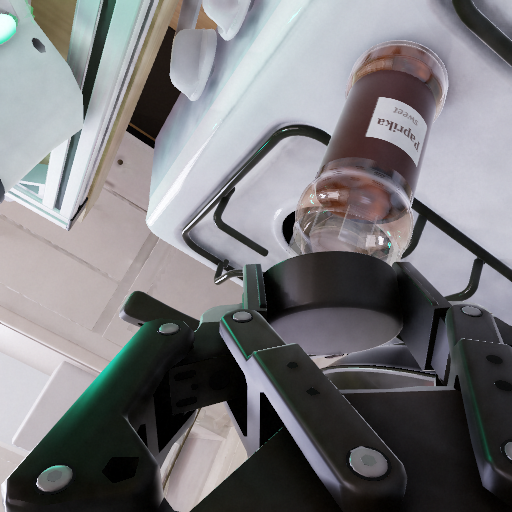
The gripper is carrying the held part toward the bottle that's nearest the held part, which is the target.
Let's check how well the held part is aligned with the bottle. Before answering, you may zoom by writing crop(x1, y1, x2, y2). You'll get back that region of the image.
crop(210, 110, 450, 350)
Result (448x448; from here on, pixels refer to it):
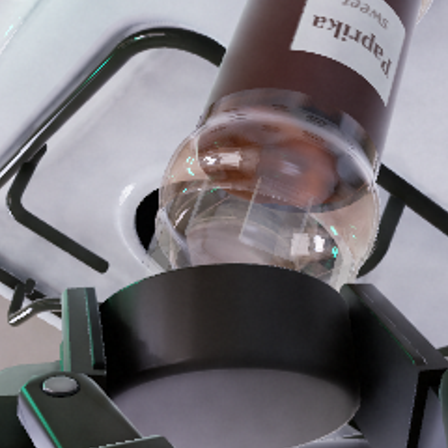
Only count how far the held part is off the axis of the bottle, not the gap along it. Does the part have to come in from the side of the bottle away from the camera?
No
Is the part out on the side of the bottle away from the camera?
No
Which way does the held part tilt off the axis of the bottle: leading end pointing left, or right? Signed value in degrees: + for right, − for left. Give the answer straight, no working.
-20.3
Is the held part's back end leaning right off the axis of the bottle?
Yes
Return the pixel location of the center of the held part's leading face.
(217, 326)
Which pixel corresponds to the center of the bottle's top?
(237, 296)
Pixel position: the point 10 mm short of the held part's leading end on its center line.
(220, 373)
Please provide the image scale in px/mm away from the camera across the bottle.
2.4
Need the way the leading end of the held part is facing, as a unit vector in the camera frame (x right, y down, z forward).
[0.00, -0.87, 0.50]
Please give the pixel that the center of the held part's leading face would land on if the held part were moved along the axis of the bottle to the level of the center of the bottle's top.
(235, 272)
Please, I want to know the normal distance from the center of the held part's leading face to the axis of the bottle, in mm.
9.3 mm
